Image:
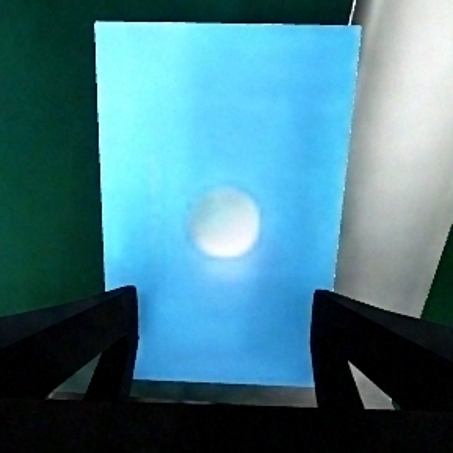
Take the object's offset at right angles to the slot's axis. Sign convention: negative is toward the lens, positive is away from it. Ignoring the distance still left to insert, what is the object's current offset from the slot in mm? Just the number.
-5.1
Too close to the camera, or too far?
Too close.
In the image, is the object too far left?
No
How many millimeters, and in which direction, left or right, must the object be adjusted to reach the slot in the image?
17.6 mm, left
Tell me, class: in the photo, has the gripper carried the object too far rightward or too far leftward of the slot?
It has carried it too far rightward.
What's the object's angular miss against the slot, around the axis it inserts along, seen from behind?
4 degrees counterclockwise
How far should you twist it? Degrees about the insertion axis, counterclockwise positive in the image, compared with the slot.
-4
